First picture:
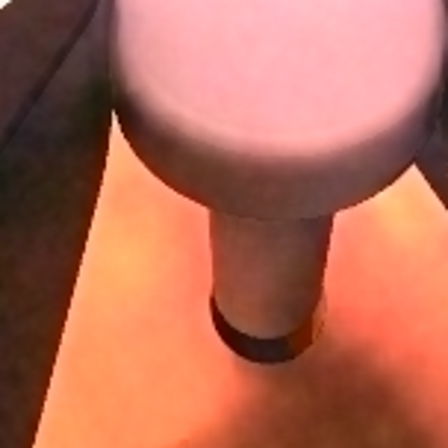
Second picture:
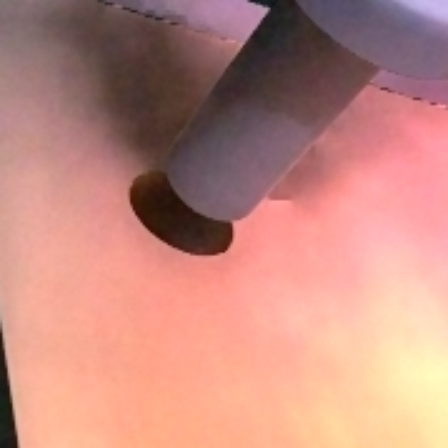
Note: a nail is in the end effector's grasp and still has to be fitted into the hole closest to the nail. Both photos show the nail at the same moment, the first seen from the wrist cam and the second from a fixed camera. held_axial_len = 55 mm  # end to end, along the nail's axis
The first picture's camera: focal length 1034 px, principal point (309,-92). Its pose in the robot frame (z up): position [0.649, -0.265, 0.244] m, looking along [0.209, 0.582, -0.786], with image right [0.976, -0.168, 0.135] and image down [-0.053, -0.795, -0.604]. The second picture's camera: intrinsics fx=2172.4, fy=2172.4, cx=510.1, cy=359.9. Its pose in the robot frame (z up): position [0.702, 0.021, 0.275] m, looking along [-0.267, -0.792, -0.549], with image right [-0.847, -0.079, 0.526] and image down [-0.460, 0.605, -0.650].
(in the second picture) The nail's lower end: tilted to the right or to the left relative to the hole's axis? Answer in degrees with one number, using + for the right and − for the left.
-4
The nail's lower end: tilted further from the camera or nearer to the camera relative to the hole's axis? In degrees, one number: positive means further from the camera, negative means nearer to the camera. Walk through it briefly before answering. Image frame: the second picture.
If it were straight, the nail would be seen about 56° from end-on
It's seen about 47° from end-on
Its top leans 56 - 47 = 9° nearer to the camera, so its lower end points further from the camera
Final answer: 9
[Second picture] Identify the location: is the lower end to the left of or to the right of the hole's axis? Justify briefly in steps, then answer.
Lower end at (210,179), hole at (182,213)
Gap along the axis ≈ 7.2 mm
Pushed straight in, it lands at (187,215)
Its miss has a component of 5.9 px to the right
Scale that way ≈ 7.35 px/mm
Offset = 5.9 / 7.35 = 0.8 mm
Final answer: right
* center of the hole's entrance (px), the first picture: (268,302)
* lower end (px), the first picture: (267,286)
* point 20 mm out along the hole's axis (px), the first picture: (285,251)
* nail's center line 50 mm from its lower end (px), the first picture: (279,43)
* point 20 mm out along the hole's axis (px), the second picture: (248,109)
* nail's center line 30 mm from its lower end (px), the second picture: (319,46)
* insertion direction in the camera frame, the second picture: [-0.53, 0.65, 0.55]
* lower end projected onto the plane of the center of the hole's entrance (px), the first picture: (262,303)
